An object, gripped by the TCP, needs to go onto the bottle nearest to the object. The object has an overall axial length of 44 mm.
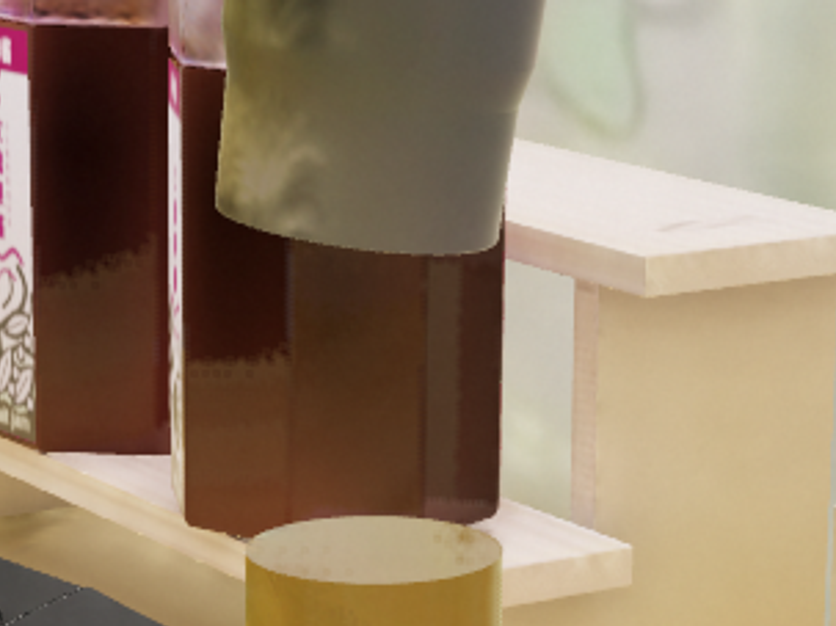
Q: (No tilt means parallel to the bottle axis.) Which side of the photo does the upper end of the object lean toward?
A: The right.

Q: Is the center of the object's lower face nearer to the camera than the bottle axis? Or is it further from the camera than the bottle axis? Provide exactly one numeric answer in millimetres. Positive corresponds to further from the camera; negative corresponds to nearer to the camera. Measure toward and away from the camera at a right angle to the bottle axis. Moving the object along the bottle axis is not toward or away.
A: -0.2

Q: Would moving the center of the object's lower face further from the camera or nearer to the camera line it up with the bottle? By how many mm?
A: 0.2 mm further
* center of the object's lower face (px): [355, 224]
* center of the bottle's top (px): [374, 548]
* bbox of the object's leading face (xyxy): [215, 194, 497, 256]
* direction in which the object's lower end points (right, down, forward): [-0.13, 0.95, 0.29]
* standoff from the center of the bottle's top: 31.5 mm
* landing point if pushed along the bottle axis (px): [354, 549]
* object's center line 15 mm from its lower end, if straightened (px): [356, 63]
